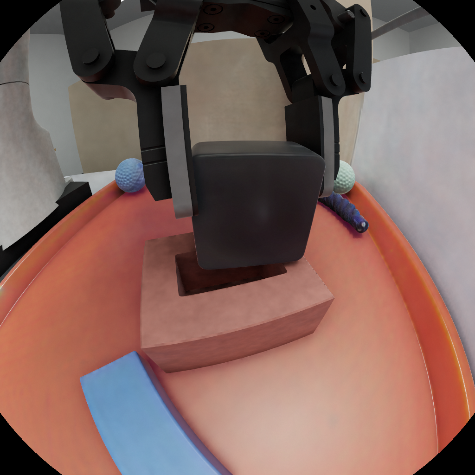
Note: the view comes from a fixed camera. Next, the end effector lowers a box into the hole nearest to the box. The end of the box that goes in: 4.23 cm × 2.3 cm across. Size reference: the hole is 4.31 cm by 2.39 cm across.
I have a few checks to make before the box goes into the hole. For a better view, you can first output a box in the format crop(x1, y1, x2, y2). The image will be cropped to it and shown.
crop(150, 60, 430, 340)
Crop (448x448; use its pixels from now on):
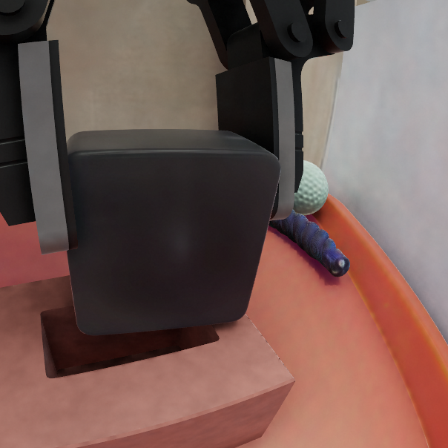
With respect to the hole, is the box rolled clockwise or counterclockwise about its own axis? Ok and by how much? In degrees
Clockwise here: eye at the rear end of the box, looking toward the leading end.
Clockwise, 8 deg
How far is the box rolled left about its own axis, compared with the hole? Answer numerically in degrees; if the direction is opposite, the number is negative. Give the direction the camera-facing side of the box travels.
8
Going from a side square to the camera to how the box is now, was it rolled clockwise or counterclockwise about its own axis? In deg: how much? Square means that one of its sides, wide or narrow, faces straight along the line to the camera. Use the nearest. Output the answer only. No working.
Counterclockwise, 13 deg
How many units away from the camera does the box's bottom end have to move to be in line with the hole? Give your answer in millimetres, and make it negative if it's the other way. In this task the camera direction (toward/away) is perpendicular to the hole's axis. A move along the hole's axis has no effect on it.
-7.1
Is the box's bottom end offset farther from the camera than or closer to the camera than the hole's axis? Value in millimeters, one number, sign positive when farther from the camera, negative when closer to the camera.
7.1
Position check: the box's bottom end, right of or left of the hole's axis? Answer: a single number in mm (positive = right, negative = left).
8.3
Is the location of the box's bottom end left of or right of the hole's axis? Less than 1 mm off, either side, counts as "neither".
Right
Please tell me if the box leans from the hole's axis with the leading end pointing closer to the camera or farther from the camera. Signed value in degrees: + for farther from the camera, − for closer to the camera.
0
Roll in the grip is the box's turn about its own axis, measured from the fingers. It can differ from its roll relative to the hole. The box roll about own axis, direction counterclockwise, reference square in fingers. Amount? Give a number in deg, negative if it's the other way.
-11
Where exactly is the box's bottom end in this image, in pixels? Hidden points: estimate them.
(157,301)
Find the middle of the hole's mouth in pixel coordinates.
(125,326)
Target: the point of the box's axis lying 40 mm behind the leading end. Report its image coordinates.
(167,151)
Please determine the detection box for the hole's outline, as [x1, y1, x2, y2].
[39, 284, 221, 379]
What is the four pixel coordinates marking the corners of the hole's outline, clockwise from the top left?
(39,311), (185,284), (221,340), (46,379)
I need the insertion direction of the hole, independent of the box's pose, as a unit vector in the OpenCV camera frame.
[0.00, 0.80, 0.60]
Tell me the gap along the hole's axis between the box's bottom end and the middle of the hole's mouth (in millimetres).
2.5 mm
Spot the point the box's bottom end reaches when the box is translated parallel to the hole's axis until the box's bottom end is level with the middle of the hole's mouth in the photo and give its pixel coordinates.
(157,308)
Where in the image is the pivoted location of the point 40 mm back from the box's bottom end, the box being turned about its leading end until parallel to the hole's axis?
(163,150)
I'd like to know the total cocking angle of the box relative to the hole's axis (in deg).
1 deg
